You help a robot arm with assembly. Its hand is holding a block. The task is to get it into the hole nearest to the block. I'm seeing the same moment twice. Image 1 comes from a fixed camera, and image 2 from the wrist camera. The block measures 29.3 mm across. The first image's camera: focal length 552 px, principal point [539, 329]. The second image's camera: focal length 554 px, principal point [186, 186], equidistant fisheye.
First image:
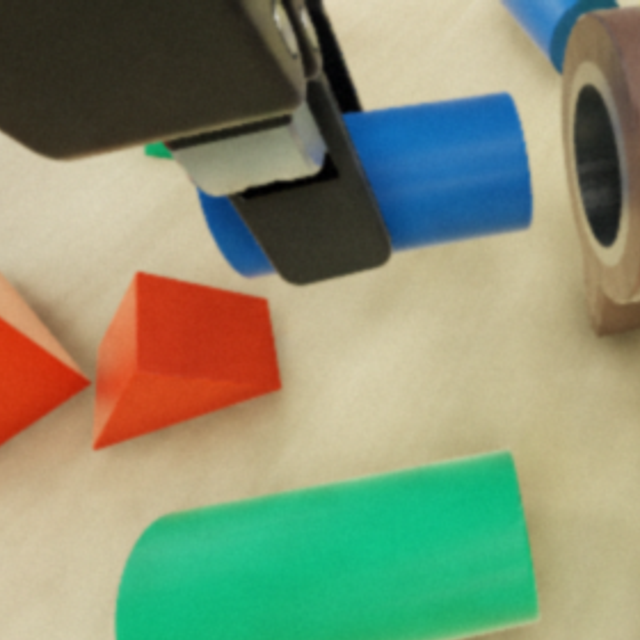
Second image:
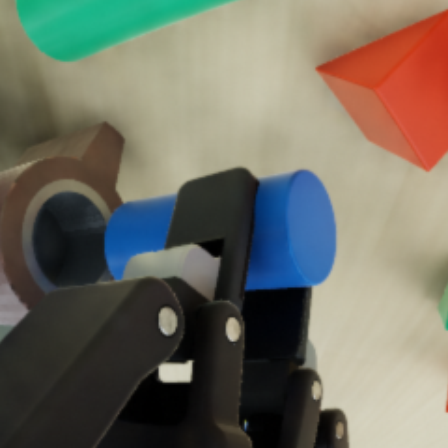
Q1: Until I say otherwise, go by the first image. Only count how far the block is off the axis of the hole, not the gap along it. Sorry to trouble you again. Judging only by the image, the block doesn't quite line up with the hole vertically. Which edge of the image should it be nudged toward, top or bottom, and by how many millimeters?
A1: Bottom, 3.6 mm
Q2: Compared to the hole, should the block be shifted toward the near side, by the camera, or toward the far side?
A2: Toward the near side, 15.2 mm.
